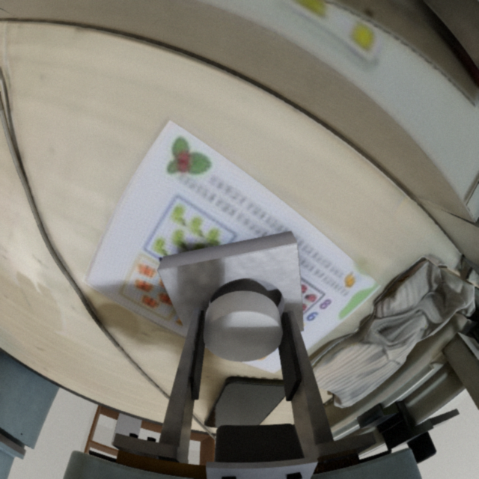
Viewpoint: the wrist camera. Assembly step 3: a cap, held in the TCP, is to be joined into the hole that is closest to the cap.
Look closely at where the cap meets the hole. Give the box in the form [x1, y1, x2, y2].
[180, 230, 340, 390]
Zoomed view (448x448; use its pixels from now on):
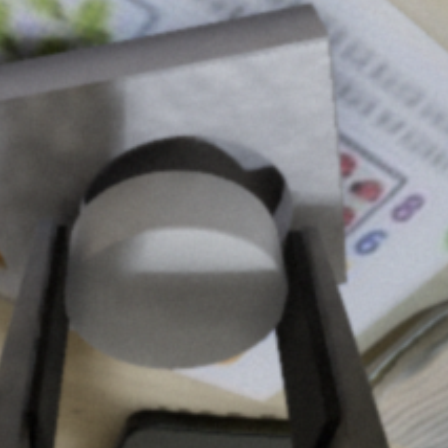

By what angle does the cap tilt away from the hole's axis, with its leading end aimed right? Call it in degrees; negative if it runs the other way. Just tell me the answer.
1

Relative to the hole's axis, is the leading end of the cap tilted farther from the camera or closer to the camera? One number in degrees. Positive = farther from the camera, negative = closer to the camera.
0

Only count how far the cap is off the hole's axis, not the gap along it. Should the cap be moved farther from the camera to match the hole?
No

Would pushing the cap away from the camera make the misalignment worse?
Yes
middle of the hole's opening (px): (186, 221)
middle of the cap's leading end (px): (174, 250)
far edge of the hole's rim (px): (191, 290)
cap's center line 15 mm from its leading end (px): (176, 294)
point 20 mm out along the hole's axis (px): (192, 278)
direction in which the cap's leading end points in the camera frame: [-0.02, -0.44, 0.90]
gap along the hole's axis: 5.4 mm
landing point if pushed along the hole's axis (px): (173, 236)
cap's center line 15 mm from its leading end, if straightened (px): (177, 294)
